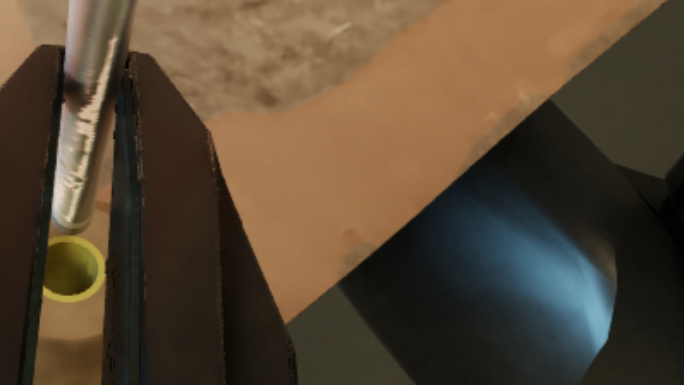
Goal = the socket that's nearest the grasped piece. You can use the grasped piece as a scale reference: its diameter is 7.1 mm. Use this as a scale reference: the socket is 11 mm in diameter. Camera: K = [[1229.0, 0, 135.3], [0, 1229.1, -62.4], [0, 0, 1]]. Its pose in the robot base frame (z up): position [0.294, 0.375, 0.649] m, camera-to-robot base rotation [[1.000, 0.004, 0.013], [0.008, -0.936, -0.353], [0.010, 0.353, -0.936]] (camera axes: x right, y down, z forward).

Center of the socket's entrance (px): (67, 268)
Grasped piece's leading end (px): (72, 214)
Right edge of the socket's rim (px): (98, 271)
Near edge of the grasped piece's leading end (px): (69, 235)
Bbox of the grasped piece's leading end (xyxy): [50, 193, 93, 235]
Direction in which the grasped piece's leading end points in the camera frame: [-0.08, 0.43, 0.90]
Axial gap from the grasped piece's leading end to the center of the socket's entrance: 13.7 mm
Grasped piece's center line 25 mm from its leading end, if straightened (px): (82, 117)
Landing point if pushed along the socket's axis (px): (67, 260)
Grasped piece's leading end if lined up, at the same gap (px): (72, 221)
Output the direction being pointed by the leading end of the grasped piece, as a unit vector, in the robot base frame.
[-0.07, -0.72, -0.69]
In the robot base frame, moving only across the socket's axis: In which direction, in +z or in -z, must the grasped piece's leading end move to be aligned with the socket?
+z
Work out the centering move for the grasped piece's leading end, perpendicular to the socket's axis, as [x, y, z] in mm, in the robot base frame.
[0.1, -0.5, 1.4]
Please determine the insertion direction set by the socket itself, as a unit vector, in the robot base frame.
[-0.09, -0.93, -0.35]
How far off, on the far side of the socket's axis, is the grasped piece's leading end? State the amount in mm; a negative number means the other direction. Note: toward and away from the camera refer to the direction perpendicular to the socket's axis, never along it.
1.5
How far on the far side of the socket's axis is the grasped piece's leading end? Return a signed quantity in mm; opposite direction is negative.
1.5
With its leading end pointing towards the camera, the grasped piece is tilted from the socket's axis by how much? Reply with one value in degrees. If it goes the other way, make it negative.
-23.6
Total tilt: 23.6°
